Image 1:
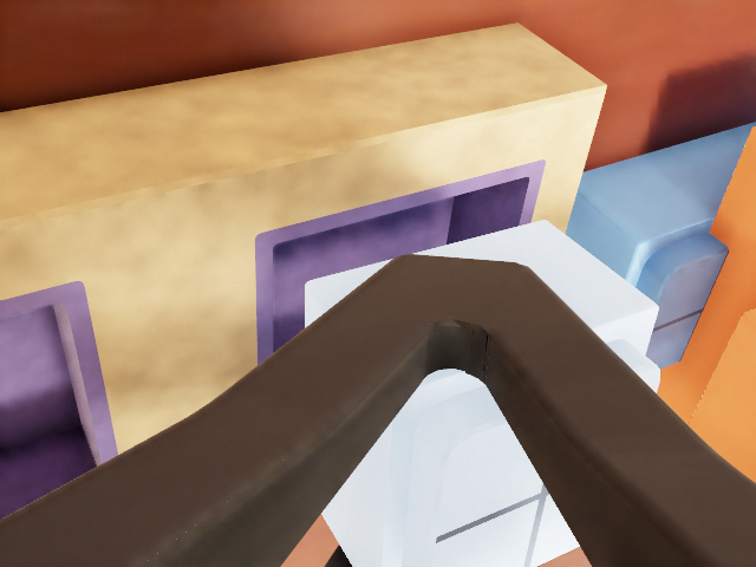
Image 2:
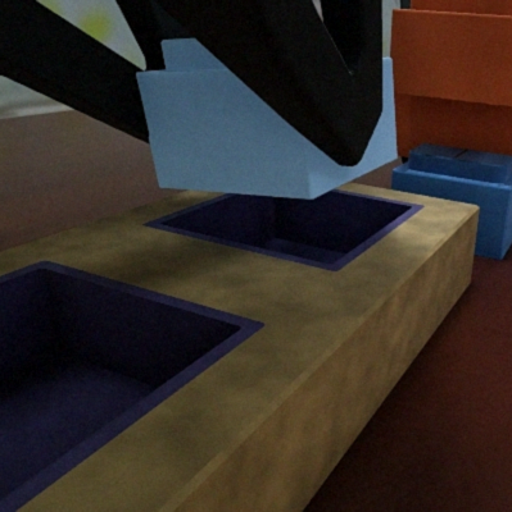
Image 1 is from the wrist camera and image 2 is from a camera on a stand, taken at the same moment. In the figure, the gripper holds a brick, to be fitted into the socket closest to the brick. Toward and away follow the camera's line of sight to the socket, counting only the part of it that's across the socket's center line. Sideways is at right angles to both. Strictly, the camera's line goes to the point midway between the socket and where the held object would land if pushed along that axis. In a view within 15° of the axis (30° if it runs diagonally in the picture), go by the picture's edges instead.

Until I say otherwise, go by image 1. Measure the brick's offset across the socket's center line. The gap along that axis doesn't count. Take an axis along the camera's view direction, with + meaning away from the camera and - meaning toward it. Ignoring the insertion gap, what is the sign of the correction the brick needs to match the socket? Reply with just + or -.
+
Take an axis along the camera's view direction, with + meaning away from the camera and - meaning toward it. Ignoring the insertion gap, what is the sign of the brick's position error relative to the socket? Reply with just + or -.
-
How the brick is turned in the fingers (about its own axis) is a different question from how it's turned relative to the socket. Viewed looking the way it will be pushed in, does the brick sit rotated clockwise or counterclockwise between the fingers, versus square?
clockwise
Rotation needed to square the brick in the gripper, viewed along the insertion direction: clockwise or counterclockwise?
Counterclockwise
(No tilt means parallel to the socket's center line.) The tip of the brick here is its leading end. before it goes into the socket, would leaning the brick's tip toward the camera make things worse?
no
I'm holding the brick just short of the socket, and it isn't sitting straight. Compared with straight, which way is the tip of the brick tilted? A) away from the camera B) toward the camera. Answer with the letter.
A
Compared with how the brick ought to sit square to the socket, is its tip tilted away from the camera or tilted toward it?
Away from the camera
